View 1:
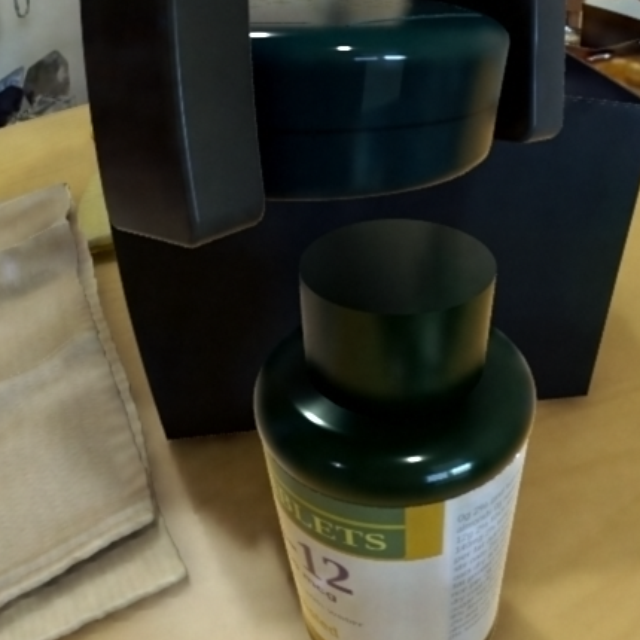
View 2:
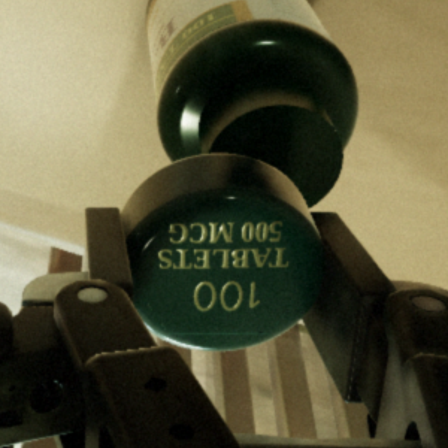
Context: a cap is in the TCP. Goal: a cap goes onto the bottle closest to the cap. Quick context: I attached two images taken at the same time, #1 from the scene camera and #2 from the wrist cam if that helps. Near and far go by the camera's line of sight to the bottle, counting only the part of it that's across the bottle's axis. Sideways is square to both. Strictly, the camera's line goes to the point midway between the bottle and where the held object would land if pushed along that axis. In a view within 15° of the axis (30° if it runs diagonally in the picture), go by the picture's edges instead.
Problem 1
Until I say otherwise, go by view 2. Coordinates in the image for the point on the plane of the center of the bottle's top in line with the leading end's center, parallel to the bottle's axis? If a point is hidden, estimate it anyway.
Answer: [200, 173]
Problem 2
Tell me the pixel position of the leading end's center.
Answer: [211, 233]
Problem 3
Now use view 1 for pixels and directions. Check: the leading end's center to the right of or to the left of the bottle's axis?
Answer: left
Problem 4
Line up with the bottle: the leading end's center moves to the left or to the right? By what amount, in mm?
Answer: right, 10.3 mm
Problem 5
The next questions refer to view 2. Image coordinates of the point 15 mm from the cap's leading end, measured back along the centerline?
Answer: [220, 279]
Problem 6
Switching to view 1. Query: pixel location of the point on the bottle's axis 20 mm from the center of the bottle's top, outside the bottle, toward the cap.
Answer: [405, 137]
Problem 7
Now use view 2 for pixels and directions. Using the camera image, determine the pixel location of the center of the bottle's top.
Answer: [273, 164]
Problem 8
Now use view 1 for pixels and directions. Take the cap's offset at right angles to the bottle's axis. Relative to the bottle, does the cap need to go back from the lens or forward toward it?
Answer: Back from the lens, 13.2 mm.
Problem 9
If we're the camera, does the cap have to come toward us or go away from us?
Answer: away from us
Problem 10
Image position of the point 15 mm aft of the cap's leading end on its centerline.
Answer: [331, 13]
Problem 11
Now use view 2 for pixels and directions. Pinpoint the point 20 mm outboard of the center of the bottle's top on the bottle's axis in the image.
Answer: [291, 213]
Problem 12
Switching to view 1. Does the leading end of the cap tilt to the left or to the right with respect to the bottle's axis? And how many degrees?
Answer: left, 1 deg
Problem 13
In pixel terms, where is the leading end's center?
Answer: [324, 138]
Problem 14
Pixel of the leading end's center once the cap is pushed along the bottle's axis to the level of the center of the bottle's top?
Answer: [327, 308]
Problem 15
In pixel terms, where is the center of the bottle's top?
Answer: [398, 260]
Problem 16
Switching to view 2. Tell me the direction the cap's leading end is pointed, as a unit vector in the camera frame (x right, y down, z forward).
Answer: [0.08, -0.52, 0.85]
